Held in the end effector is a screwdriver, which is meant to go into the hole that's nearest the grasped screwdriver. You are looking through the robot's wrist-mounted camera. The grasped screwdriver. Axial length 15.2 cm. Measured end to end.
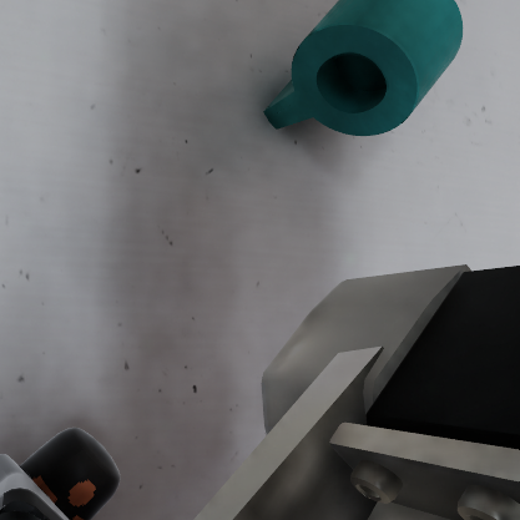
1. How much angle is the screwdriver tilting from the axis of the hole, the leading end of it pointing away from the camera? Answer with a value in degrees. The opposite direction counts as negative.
-20

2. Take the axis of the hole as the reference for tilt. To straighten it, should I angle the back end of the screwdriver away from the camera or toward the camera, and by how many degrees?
Toward the camera, 20 degrees

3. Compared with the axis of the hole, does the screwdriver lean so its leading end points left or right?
right

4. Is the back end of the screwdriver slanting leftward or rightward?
It slants leftward.

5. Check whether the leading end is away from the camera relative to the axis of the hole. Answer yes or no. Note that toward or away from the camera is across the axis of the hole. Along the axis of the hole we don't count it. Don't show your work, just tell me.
no

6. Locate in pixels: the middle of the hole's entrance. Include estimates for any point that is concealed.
x=350, y=84

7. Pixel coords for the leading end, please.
x=102, y=448

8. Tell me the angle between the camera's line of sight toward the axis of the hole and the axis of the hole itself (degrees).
44

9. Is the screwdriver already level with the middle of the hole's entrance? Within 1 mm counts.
no

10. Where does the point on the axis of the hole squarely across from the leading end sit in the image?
x=64, y=426

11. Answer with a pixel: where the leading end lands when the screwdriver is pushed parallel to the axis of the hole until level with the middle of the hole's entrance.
x=404, y=74
